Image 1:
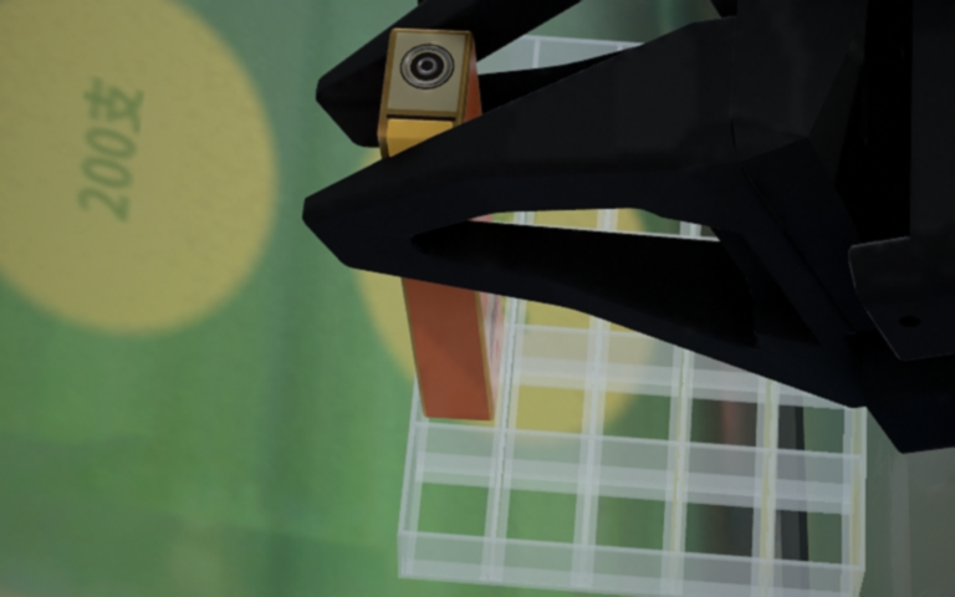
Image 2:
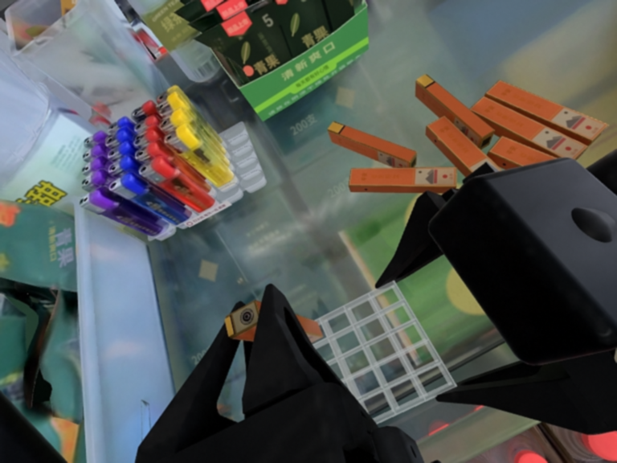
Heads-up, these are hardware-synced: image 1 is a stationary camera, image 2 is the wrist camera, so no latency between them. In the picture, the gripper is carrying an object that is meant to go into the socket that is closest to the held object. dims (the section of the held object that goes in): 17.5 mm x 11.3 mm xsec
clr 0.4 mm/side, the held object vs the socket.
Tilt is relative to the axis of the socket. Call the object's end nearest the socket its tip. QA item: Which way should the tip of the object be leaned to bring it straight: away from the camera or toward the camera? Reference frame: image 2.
The tip should be leaned 6° away from the camera.
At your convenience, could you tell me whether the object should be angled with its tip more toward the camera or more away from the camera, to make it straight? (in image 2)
Away
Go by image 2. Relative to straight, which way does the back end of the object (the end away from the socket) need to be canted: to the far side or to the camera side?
Camera side
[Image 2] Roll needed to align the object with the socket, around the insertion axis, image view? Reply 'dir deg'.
ccw 2
